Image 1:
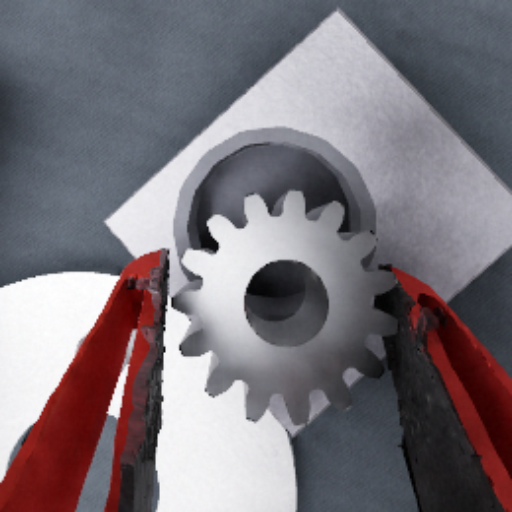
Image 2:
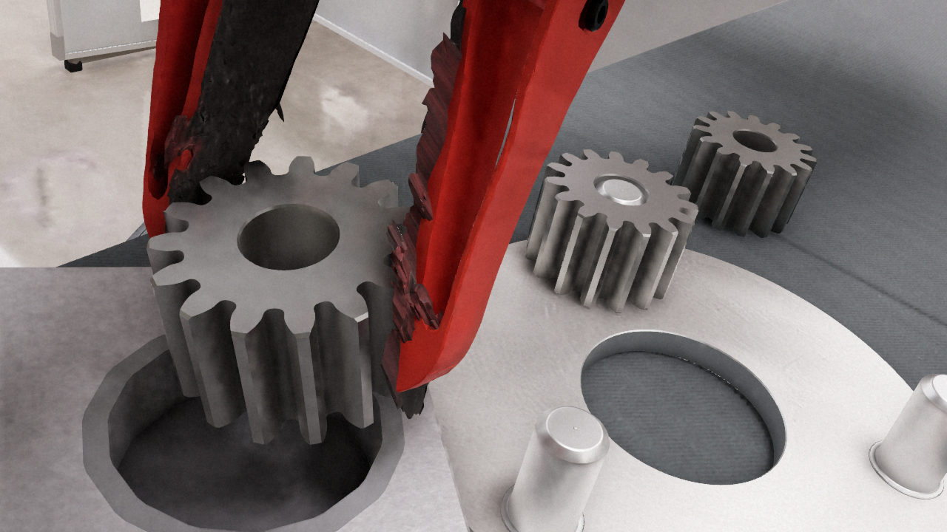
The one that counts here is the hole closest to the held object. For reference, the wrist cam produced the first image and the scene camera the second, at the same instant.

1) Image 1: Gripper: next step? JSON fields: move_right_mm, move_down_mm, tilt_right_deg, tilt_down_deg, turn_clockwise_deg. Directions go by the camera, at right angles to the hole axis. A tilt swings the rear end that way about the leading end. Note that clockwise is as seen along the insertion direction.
{"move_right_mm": 0.1, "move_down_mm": -13.4, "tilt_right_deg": -4, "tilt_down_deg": 10, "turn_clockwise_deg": 0}
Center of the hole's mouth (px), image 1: (273, 228)
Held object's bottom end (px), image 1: (273, 288)
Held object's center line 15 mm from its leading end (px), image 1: (280, 295)
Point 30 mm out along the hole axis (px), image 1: (276, 250)
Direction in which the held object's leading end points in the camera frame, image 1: [-0.01, 0.18, 0.98]
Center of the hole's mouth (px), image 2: (250, 420)
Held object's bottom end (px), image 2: (302, 346)
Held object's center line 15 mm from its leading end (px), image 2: (294, 284)
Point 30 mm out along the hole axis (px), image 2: (258, 280)
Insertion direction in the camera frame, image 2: [-0.19, 0.79, 0.58]
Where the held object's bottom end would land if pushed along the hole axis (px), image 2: (299, 376)
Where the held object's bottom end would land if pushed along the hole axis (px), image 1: (273, 280)
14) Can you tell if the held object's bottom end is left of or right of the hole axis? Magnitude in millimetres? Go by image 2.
7.7 mm right
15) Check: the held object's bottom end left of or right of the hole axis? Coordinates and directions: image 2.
Right
